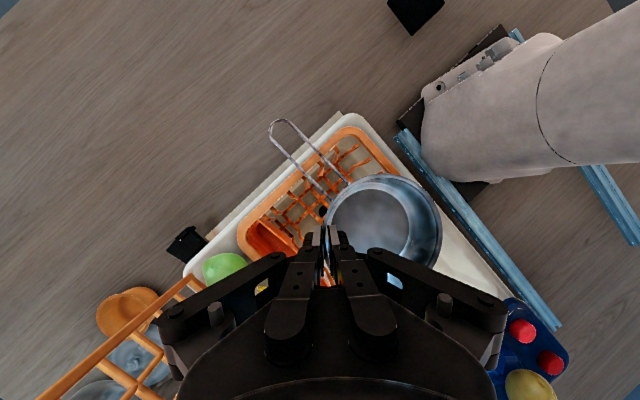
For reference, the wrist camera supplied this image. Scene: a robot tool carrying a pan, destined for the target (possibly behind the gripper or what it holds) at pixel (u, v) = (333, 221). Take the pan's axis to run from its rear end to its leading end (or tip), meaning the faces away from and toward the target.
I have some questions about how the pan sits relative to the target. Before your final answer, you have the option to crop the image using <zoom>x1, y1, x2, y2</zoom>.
<zoom>180, 10, 550, 380</zoom>
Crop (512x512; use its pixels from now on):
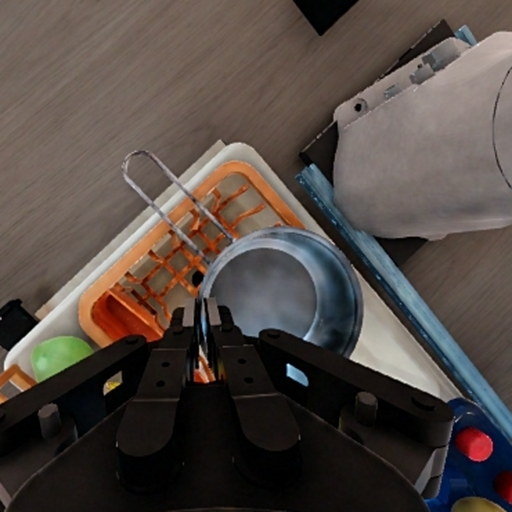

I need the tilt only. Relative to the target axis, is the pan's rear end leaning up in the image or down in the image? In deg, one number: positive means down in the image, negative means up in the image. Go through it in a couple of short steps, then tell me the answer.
Leading end at x=263, y=303
20 mm back along its center line: x=275, y=310
If it were straight, that would be at x=275, y=311
The difference has a component of 1.4 px up in the image
At about 1.64 px/mm, that's 1.4 / 1.64 = 0.9 mm
Its rear end leans asin(0.9 / 20) = 3° that way, so its leading end points down in the image
=> -3

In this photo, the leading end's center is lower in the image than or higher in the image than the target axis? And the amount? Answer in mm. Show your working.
Leading end at x=263, y=303, target at x=212, y=292
Gap along the axis ≈ 9.3 mm
Pushed straight in, it lands at x=259, y=300
Its miss has a component of 8.7 px down in the image
Scale that way ≈ 1.41 px/mm
Offset = 8.7 / 1.41 = 6.2 mm
=> 6.2 mm lower

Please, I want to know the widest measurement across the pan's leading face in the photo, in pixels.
128

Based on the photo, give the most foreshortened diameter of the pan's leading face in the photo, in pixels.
122

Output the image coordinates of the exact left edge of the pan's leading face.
x=200, y=305

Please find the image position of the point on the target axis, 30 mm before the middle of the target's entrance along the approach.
x=221, y=303

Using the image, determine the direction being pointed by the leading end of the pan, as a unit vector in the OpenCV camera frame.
[-0.10, -0.05, 0.99]
